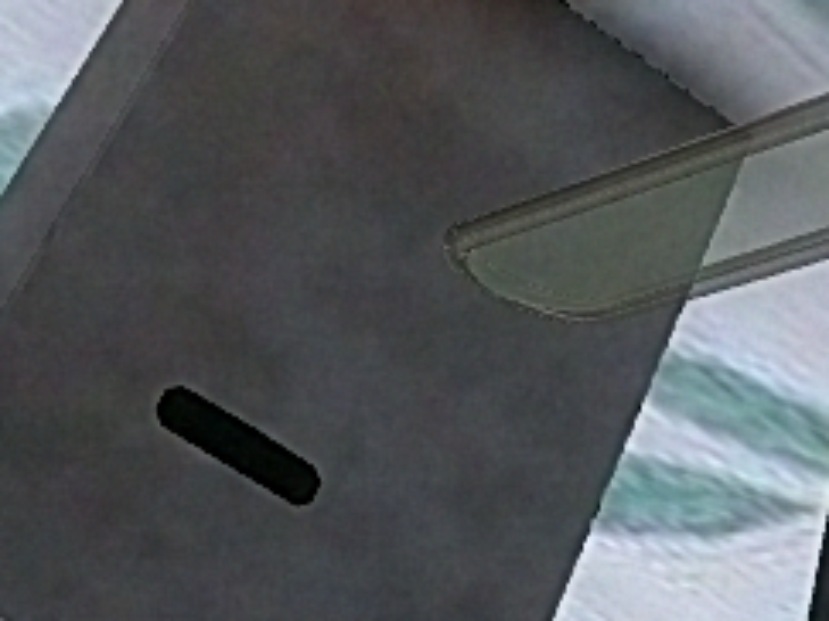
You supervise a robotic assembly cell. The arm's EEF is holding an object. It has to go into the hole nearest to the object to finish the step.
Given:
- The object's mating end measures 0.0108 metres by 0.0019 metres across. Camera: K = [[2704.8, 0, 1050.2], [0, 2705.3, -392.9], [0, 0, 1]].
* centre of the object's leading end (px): (493, 287)
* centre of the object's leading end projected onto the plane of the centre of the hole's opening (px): (246, 384)
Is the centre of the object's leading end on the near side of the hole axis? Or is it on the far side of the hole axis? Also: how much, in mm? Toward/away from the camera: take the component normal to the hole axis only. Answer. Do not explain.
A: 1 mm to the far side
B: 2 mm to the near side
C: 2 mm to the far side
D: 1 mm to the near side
C
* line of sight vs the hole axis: 26.2°
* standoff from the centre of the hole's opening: 30 mm
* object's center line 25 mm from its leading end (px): (755, 194)
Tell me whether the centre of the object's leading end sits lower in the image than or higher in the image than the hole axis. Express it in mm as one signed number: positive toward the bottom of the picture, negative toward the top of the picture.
-3
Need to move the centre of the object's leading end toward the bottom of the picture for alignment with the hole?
yes
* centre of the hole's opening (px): (240, 445)
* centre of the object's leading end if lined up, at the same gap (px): (488, 357)
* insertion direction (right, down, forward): [-0.65, 0.37, 0.67]
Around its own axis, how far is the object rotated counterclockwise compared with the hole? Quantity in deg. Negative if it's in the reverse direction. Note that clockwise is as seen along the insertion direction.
6.3
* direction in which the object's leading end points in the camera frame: [-0.65, 0.35, 0.68]
